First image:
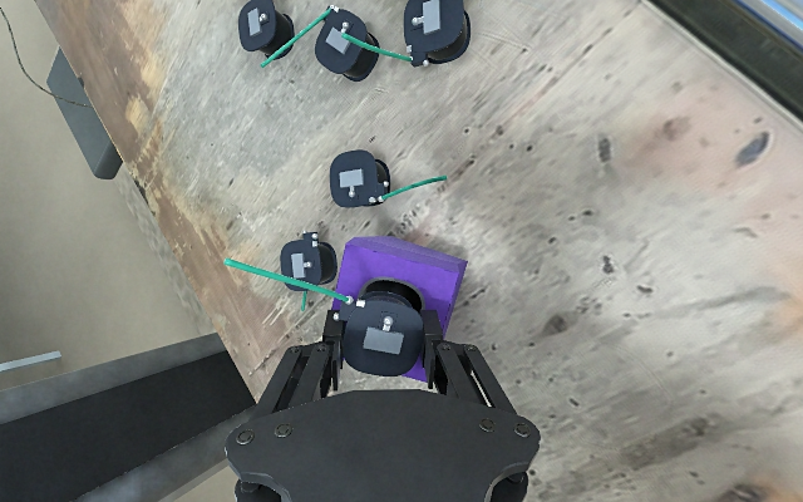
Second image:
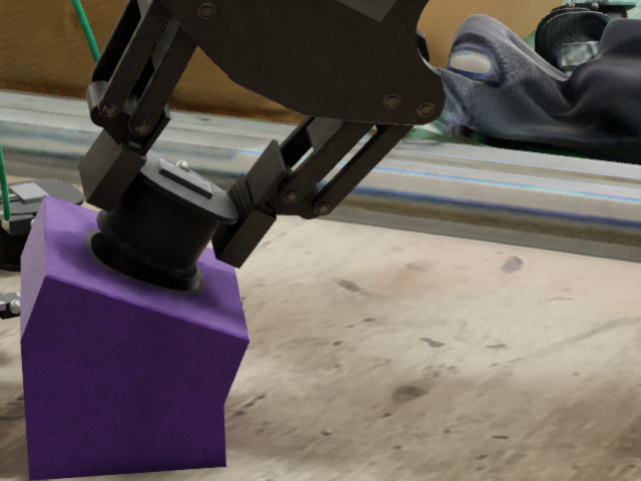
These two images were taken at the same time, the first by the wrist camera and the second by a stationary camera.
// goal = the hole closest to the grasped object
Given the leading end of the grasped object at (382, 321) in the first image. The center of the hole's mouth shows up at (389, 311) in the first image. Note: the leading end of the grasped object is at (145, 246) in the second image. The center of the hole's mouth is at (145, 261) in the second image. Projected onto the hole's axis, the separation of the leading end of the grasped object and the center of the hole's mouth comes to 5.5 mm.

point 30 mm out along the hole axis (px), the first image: (381, 336)
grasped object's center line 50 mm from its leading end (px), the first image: (385, 372)
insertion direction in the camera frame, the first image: [0.09, -0.20, 0.98]
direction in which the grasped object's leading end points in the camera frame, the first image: [-0.08, -0.19, 0.98]
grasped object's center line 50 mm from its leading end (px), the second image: (233, 94)
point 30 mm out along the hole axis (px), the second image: (182, 166)
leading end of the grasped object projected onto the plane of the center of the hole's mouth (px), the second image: (138, 264)
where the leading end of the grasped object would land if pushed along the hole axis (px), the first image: (383, 317)
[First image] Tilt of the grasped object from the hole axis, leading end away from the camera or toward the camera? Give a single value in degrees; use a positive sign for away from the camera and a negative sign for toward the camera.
4
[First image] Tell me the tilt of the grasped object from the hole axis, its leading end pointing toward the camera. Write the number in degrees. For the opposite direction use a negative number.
-4
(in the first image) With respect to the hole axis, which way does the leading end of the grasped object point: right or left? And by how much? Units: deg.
left, 9 deg
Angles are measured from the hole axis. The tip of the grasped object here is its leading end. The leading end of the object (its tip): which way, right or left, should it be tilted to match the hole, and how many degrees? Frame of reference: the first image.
Right, 9°
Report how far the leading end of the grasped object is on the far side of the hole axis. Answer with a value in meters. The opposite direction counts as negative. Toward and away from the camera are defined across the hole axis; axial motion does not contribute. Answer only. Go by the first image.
0.0042
